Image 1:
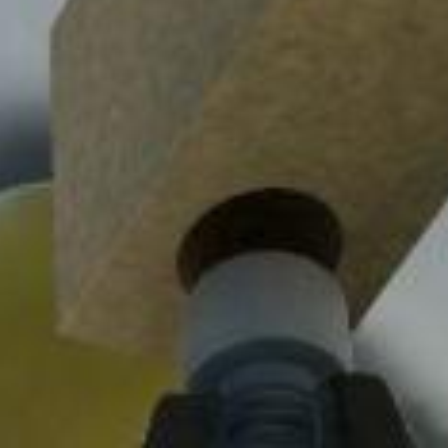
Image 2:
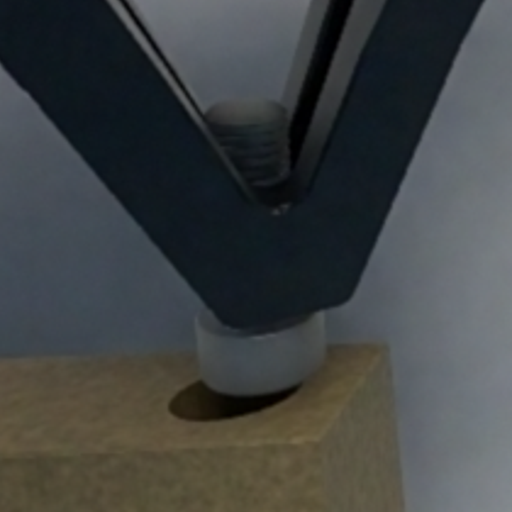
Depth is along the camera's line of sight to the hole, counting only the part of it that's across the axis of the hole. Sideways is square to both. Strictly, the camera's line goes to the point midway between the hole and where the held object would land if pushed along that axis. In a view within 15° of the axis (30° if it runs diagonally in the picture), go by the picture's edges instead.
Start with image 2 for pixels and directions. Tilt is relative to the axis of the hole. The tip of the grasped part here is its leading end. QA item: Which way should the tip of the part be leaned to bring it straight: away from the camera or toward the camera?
The tip should be leaned 8° toward the camera.
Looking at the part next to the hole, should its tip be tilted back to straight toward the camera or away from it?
Its tip should be tilted back toward the camera.
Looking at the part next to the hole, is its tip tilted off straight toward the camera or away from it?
Its tip is tilted off away from the camera.
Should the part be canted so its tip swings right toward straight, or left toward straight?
Right
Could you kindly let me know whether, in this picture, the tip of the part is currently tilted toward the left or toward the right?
The tip is tilted toward the left.
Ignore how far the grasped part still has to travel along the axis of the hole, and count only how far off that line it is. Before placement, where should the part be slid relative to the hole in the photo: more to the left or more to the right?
It should be slid more to the left.
